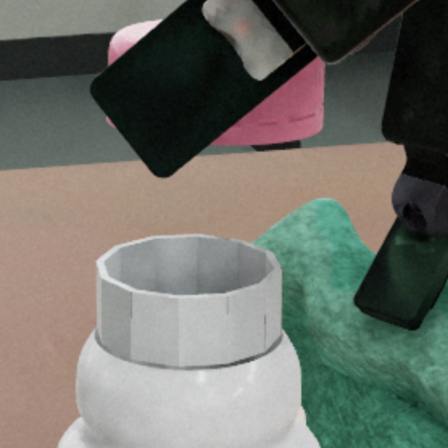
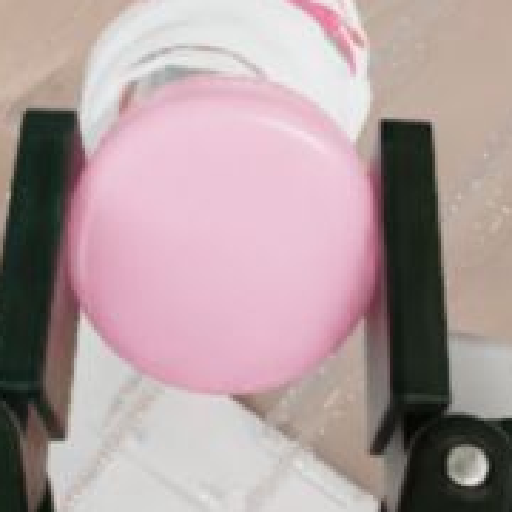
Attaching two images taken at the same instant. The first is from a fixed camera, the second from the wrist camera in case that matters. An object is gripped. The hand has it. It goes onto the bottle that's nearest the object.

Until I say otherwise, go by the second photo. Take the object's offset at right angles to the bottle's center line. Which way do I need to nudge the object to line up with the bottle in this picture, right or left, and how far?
Left, 9.2 mm
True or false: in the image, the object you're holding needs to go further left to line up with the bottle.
True
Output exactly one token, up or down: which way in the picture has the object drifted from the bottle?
down
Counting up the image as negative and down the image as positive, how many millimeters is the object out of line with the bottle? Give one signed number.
+2.5 mm
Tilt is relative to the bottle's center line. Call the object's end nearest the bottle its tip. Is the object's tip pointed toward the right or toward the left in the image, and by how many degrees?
Toward the left, 4°
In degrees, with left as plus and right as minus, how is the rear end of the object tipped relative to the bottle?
-4°
